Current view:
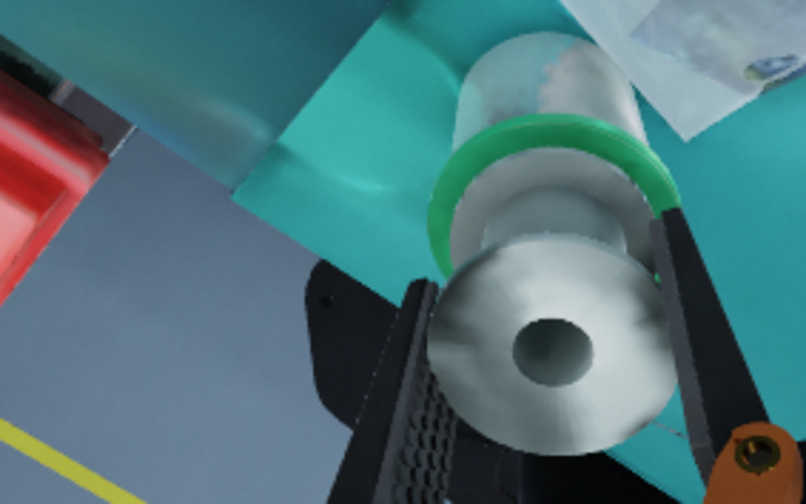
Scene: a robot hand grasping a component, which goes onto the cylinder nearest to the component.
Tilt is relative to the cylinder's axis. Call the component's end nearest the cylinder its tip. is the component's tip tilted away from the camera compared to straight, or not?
yes
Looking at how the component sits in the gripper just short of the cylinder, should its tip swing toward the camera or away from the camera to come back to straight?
Its tip should swing 6° toward the camera.
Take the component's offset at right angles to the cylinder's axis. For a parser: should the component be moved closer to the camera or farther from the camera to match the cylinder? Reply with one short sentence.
It should be moved farther from the camera.
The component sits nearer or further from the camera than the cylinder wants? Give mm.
Nearer, 5 mm.
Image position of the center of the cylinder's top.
[554, 233]
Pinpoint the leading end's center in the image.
[553, 241]
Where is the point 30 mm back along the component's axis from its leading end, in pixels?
[553, 321]
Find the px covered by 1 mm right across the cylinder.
4.0
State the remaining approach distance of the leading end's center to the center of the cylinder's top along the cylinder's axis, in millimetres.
10 mm
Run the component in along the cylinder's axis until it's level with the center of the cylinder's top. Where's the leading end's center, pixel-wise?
[552, 216]
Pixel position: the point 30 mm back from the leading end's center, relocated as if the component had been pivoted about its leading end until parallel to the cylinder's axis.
[556, 332]
